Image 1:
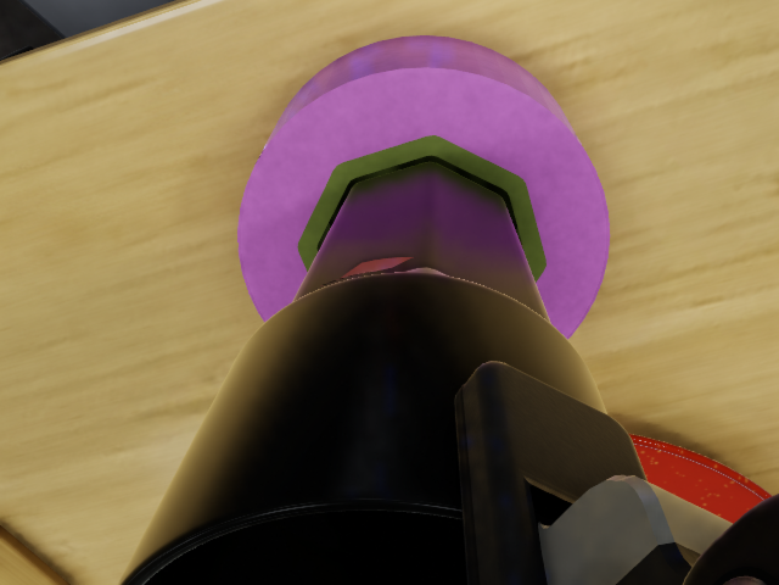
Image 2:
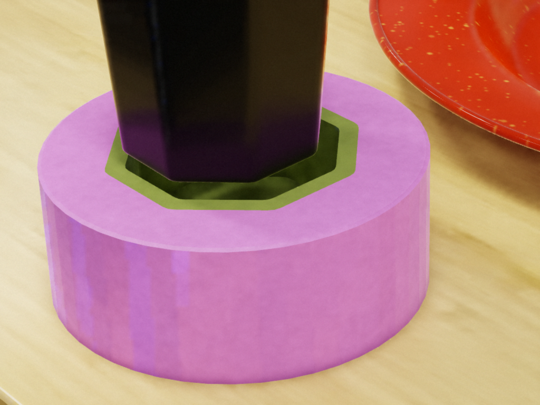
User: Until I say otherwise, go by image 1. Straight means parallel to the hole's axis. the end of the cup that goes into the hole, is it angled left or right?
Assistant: right
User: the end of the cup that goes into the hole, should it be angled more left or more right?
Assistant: left
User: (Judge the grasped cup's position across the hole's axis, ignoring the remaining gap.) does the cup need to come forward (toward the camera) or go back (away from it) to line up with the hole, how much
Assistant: back, 3 mm
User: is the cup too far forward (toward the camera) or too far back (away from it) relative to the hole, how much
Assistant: too far forward, 3 mm
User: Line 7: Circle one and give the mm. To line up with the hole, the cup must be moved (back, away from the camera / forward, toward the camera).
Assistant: Back, away from the camera, 3 mm
